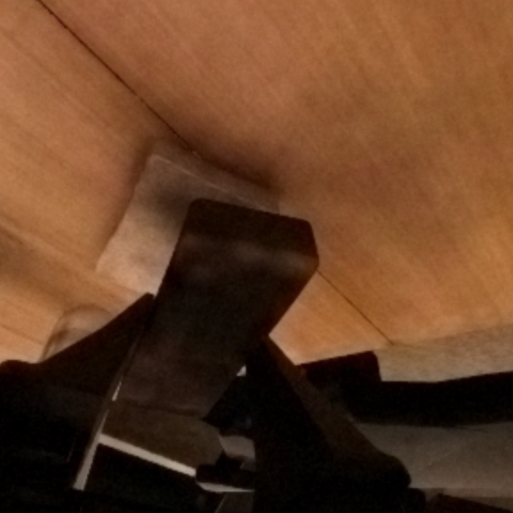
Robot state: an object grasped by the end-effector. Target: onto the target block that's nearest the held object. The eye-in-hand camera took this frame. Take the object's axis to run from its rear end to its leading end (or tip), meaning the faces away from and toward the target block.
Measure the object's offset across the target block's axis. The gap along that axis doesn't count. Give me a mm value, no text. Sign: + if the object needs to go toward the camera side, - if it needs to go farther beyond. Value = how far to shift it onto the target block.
-6
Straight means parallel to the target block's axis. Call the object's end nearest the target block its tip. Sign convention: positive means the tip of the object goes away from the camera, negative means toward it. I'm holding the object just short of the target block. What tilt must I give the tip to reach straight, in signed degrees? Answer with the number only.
-11
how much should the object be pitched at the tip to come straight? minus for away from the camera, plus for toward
+11°
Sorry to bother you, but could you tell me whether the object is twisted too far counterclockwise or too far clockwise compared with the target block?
Counterclockwise
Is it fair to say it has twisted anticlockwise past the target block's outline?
Yes
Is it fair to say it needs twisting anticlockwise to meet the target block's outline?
No
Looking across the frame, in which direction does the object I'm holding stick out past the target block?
To the right.
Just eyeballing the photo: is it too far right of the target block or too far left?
It's too far right.
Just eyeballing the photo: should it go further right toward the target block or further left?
It should go further left.
